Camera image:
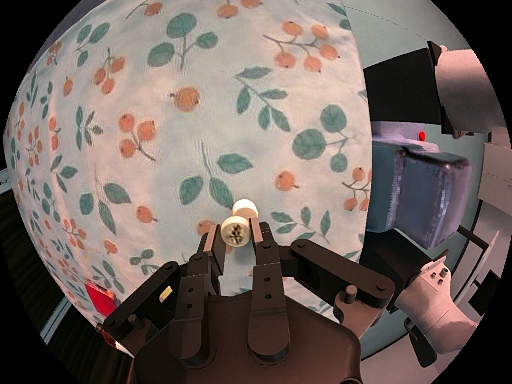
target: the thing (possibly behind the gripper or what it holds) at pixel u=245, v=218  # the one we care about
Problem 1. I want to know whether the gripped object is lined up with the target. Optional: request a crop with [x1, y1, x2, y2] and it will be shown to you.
[180, 170, 280, 270]
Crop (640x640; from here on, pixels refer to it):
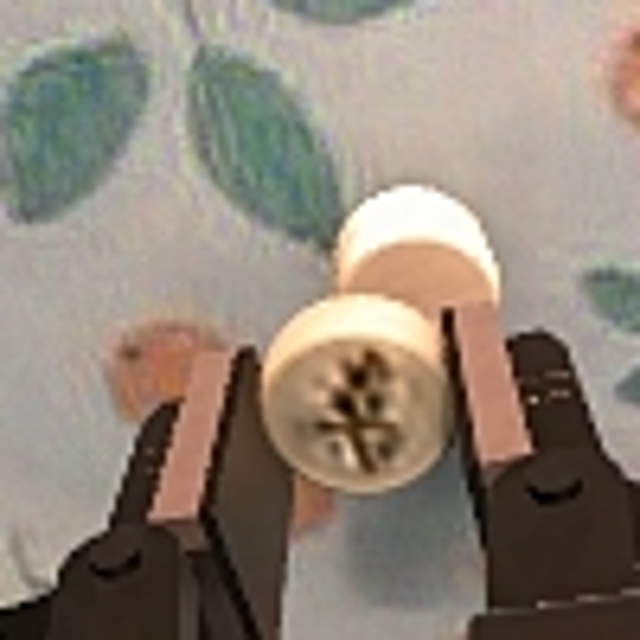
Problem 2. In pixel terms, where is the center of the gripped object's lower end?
(361, 376)
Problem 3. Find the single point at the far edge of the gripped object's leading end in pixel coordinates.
(365, 456)
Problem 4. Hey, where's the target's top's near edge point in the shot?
(417, 232)
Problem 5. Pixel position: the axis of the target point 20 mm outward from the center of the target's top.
(422, 378)
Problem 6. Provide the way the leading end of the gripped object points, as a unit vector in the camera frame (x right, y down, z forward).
[-0.08, -0.29, 0.95]
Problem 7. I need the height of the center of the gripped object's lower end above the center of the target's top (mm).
23 mm
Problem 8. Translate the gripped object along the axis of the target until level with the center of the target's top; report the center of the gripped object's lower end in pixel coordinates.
(363, 295)
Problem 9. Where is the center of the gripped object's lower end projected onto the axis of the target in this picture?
(423, 390)
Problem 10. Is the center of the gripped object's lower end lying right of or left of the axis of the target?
Left
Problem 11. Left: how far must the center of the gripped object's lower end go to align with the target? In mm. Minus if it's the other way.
-8
